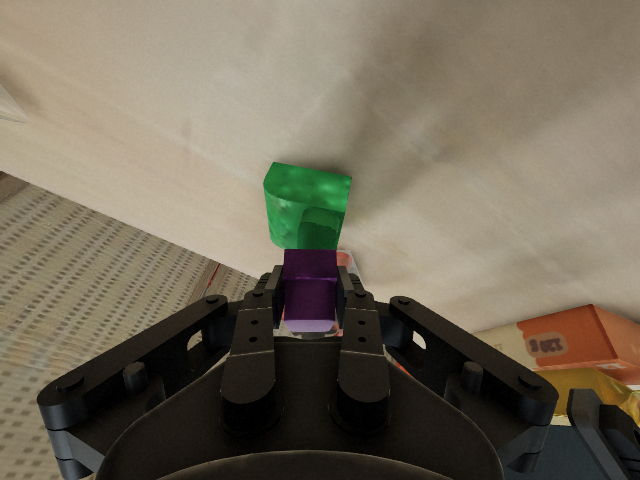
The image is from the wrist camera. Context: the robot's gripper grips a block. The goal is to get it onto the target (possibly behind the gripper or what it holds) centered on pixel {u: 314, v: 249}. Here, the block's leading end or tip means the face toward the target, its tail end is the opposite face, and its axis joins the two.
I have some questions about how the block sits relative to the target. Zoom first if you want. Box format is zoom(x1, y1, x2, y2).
zoom(200, 180, 390, 370)
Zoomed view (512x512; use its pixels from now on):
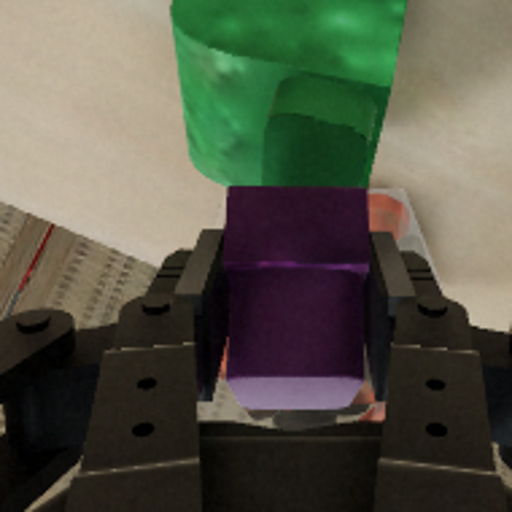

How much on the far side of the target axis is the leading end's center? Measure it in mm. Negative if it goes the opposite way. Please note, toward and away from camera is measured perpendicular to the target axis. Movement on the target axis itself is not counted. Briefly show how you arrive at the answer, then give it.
Leading end at (297, 235), target at (309, 187)
Gap along the axis ≈ 17.4 mm
Pushed straight on, it lands at (310, 181)
Its miss has a component of 5.5 px nearer to the camera
Scale that way ≈ 2.07 px/mm
Offset = 5.5 / 2.07 = 2.7 mm
=> -2.7

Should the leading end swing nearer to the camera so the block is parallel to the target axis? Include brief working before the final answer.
If it were straight, the block would be seen about 60° from end-on
It's seen about 70° from end-on
Its tail end leans 70 - 60 = 10° further from the camera, so its leading end points nearer to the camera
=> No

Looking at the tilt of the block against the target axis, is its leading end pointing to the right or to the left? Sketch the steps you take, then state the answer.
Leading end at (297, 235)
30 mm back along its center line: (295, 355)
If it were straight, that would be at (269, 345)
The difference has a component of 28.5 px to the right
At about 4.27 px/mm, that's 28.5 / 4.27 = 6.7 mm
Its tail end leans asin(6.7 / 30) = 13° that way, so its leading end points to the left
=> Left
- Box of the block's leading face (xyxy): [226, 185, 368, 271]
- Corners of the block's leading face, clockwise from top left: (226, 185), (368, 186), (347, 271), (245, 271)
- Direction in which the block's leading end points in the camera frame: [-0.01, -0.90, 0.44]
